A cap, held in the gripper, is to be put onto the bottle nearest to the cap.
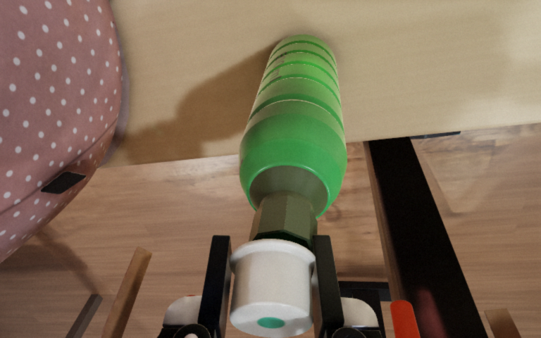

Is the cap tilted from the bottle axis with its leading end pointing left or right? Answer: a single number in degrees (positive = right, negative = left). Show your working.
Leading end at (273, 263)
20 mm back along its center line: (271, 313)
If it were straight, that would be at (267, 310)
The difference has a component of 4.2 px right
At about 2.78 px/mm, that's 4.2 / 2.78 = 1.5 mm
Its tail end leans asin(1.5 / 20) = 4° that way, so its leading end points left
So: -4
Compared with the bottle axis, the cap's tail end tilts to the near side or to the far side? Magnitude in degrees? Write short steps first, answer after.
If it were straight, the cap would be seen about 55° from end-on
It's seen about 60° from end-on
Its tail end leans 60 - 55 = 5° to the far side, so its leading end points to the near side
So: 5° to the far side
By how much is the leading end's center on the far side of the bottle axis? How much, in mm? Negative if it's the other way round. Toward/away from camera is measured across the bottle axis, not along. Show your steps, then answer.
Leading end at (273, 263), bottle at (282, 252)
Gap along the axis ≈ 5.6 mm
Pushed straight on, it lands at (275, 252)
Its miss has a component of 0.9 px to the far side
Scale that way ≈ 1.48 px/mm
Offset = 0.9 / 1.48 = 0.6 mm
So: 0.6
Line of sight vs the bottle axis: 53°
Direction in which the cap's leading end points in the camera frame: [0.05, -0.69, 0.72]
